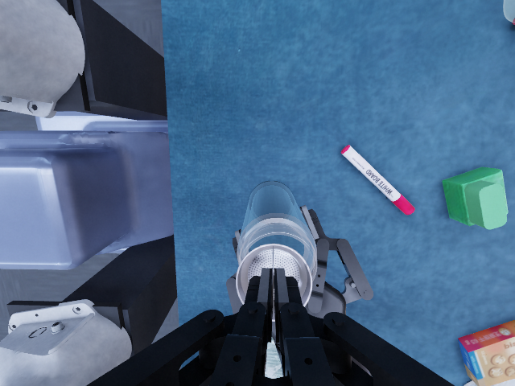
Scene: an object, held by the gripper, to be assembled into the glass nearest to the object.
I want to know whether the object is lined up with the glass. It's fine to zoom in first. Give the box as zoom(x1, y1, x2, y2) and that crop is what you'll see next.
zoom(200, 170, 350, 320)
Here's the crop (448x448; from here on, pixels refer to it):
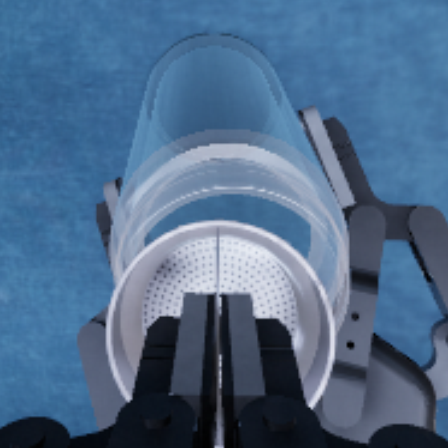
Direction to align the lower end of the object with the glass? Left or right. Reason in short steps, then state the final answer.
Leading end at (219, 315), glass at (232, 292)
Gap along the axis ≈ 13.8 mm
Pushed straight in, it lands at (216, 285)
Its miss has a component of 14.9 px left
Scale that way ≈ 3.82 px/mm
Offset = 14.9 / 3.82 = 3.9 mm
So: Right
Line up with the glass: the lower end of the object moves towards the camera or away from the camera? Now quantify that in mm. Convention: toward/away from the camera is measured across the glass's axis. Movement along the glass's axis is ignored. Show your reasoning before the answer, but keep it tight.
Leading end at (219, 315), glass at (232, 292)
Gap along the axis ≈ 13.8 mm
Pushed straight in, it lands at (216, 285)
Its miss has a component of 8.2 px towards the camera
Scale that way ≈ 3.41 px/mm
Offset = 8.2 / 3.41 = 2.4 mm
So: 2.4 mm away
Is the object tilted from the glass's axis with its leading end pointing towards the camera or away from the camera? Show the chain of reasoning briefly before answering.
If it were straight, the object would be seen about 33° from end-on
It's seen about 17° from end-on
Its tail end leans 33 - 17 = 16° towards the camera, so its leading end points away from the camera
So: Away
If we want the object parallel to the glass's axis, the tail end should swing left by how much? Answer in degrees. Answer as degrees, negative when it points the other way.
0
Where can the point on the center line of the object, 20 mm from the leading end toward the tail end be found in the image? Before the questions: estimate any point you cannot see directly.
(220, 344)
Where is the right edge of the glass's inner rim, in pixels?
(339, 284)
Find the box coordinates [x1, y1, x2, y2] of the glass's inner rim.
[127, 194, 338, 381]
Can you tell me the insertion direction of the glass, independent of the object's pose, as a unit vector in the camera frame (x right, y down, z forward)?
[0.03, -0.23, 0.97]
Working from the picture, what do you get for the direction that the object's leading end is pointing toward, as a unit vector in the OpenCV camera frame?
[0.06, 0.05, 1.00]
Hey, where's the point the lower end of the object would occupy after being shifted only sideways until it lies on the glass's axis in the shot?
(235, 322)
